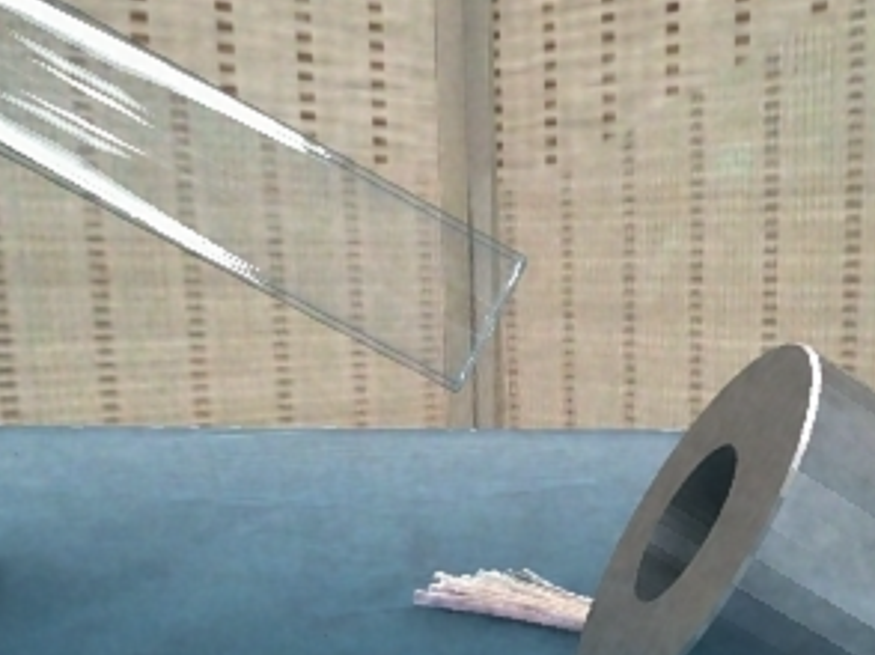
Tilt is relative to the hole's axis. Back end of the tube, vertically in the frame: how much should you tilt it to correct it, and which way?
3.1°, up
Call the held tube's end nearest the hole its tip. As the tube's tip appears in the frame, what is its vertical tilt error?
Tip tilted up
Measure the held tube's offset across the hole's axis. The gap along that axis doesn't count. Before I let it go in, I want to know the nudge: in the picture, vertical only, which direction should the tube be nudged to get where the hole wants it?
Down
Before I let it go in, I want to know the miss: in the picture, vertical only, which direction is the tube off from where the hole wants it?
Up
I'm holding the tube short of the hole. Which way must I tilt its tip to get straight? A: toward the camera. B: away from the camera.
B
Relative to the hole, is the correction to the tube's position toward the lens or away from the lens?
Toward the lens
